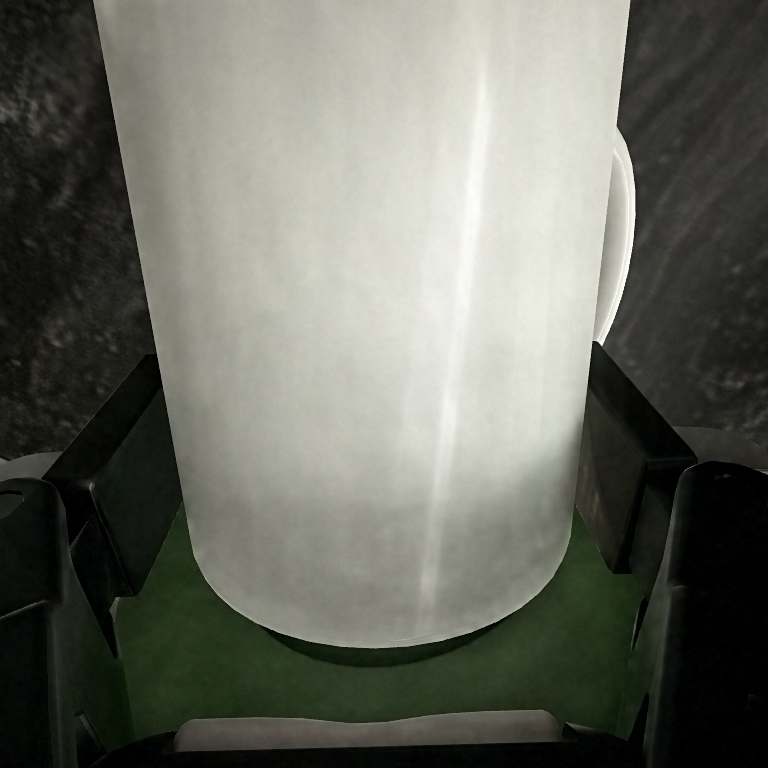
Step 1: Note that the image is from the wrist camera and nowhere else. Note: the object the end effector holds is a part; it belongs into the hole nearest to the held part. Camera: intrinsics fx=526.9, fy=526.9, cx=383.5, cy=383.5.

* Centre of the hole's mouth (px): (390, 513)
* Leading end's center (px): (381, 513)
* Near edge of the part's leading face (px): (421, 653)
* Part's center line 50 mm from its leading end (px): (372, 252)
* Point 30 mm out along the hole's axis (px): (363, 404)
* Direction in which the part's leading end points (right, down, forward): [0.03, 0.94, 0.34]
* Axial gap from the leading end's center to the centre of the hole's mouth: 11.7 mm
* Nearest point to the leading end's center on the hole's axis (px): (380, 474)
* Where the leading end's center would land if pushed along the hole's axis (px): (391, 554)
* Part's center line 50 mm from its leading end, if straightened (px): (318, 270)
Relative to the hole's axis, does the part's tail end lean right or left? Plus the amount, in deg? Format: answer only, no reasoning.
Right, 11°
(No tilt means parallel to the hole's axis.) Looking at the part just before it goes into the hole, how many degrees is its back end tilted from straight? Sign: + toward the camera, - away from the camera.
-9°
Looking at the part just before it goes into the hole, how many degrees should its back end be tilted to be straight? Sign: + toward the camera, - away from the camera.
+9°
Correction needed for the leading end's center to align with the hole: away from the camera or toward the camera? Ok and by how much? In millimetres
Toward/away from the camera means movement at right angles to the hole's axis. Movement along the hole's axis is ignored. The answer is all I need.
Away, 11.7 mm
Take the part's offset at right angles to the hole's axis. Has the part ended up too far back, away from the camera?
No
